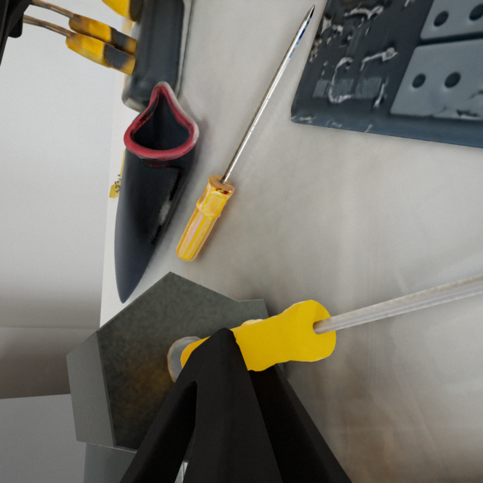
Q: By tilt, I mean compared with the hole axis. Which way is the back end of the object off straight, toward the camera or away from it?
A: Away from the camera, by 4°.
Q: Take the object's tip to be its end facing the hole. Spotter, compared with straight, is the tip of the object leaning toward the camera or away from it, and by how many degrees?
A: Toward the camera, 4°
